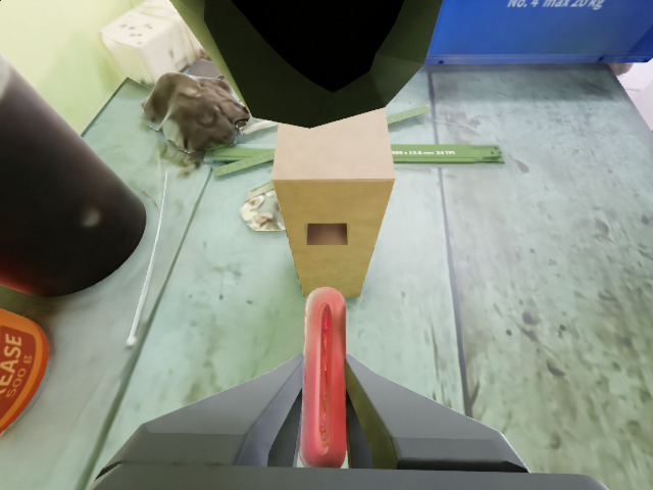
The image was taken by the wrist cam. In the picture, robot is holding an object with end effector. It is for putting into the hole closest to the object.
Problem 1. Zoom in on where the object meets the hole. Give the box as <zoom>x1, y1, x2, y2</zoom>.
<zoom>150, 70, 510, 430</zoom>
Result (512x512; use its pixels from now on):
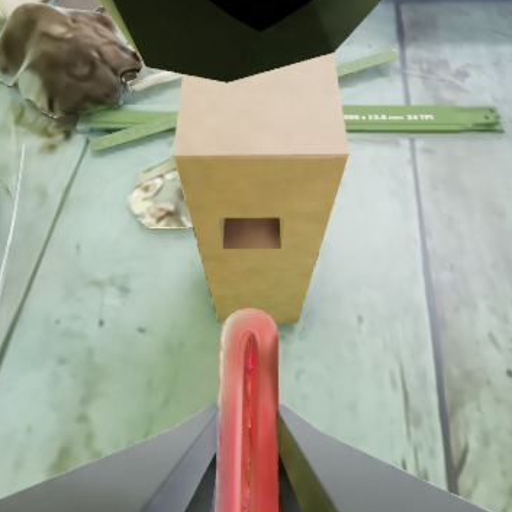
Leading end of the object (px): (251,313)
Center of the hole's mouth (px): (251,234)
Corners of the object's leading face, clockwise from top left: (233,307), (266,307), (267,318), (238,317)
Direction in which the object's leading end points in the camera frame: [0.02, -0.94, 0.35]
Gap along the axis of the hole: 29.7 mm
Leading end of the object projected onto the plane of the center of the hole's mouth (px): (251,232)
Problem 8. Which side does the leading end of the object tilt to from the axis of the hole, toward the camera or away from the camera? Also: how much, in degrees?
8° toward
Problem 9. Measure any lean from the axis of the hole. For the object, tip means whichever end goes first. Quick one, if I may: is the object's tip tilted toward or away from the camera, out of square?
Toward
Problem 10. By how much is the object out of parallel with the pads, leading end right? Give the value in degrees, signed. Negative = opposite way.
0
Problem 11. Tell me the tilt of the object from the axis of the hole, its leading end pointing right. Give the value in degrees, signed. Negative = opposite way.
+1
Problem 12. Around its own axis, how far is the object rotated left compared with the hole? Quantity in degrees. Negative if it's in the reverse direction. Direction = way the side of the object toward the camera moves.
+3
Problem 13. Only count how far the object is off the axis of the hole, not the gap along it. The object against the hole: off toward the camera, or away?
toward the camera
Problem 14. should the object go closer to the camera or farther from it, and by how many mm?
farther from the camera, 1.6 mm
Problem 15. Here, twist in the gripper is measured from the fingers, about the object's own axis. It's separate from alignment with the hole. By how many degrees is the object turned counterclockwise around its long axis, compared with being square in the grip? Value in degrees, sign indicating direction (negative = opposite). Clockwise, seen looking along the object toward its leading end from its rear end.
+4
